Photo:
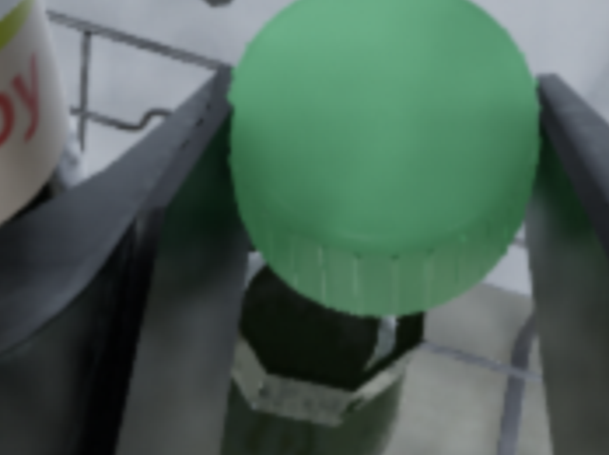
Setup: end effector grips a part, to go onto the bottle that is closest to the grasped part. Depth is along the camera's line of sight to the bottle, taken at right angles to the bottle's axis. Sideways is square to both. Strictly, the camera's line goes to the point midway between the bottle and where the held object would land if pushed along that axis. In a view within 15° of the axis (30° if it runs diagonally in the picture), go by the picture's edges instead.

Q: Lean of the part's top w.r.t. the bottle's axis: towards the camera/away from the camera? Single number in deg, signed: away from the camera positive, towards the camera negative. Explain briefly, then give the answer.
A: Lower end at (382, 171)
10 mm back along its center line: (382, 130)
If it were straight, that would be at (399, 130)
The difference has a component of 5.3 px towards the camera
At about 7.32 px/mm, that's 5.3 / 7.32 = 0.7 mm
Its top leans asin(0.7 / 10) = 4° that way, so its lower end points away from the camera
=> -4
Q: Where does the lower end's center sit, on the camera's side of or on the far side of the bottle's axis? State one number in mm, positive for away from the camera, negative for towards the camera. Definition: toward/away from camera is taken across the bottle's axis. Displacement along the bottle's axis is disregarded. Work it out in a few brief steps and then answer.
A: Lower end at (382, 171), bottle at (330, 277)
Gap along the axis ≈ 28.3 mm
Pushed straight on, it lands at (342, 265)
Its miss has a component of 16.3 px away from the camera
Scale that way ≈ 6.78 px/mm
Offset = 16.3 / 6.78 = 2.4 mm
=> 2.4
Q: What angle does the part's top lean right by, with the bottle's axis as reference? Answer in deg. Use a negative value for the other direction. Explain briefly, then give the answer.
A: Lower end at (382, 171)
10 mm back along its center line: (382, 130)
If it were straight, that would be at (399, 130)
The difference has a component of 15.4 px left
At about 8.45 px/mm, that's 15.4 / 8.45 = 1.8 mm
Its top leans asin(1.8 / 10) = 10° that way, so its lower end points right
=> -10
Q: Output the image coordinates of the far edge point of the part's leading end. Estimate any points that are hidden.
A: (428, 53)
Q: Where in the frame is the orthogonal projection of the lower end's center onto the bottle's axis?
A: (368, 183)
